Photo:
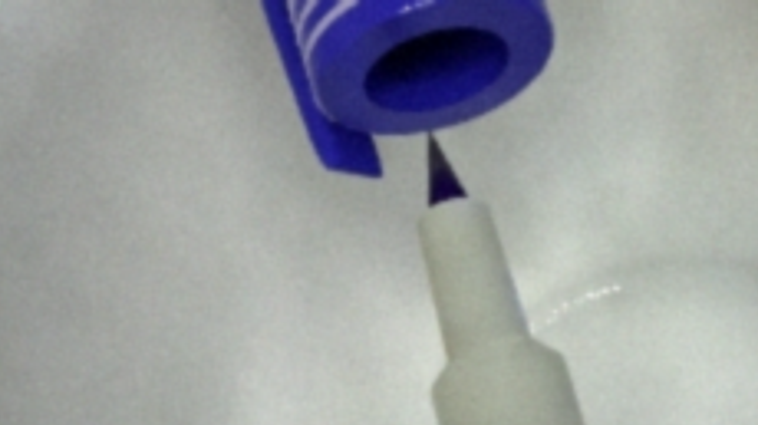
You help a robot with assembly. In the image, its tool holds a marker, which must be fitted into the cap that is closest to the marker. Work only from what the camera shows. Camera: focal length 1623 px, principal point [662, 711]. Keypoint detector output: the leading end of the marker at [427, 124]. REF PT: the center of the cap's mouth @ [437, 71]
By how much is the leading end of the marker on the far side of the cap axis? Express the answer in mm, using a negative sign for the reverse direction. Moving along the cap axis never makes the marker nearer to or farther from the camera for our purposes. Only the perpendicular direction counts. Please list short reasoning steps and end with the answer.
Leading end at [427, 124], cap at [437, 71]
Gap along the axis ≈ 2.8 mm
Pushed straight in, it lands at [416, 90]
Its miss has a component of 12.4 px farther from the camera
Scale that way ≈ 6.85 px/mm
Offset = 12.4 / 6.85 = 1.8 mm
Answer: 1.8
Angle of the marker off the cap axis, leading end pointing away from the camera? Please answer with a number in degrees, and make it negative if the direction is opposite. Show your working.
If it were straight, the marker would be seen about 63° from end-on
It's seen about 57° from end-on
Its back end leans 63 - 57 = 6° closer to the camera, so its leading end points farther from the camera
Answer: 6
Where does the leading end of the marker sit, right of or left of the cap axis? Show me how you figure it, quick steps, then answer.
Leading end at [427, 124], cap at [437, 71]
Gap along the axis ≈ 2.8 mm
Pushed straight in, it lands at [416, 90]
Its miss has a component of 25.1 px left
Scale that way ≈ 13.58 px/mm
Offset = 25.1 / 13.58 = 1.8 mm
Answer: left
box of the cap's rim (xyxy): [363, 27, 509, 112]
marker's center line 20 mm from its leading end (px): [495, 367]
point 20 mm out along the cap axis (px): [515, 325]
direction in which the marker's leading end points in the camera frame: [-0.27, -0.94, 0.20]
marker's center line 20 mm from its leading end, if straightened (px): [504, 376]
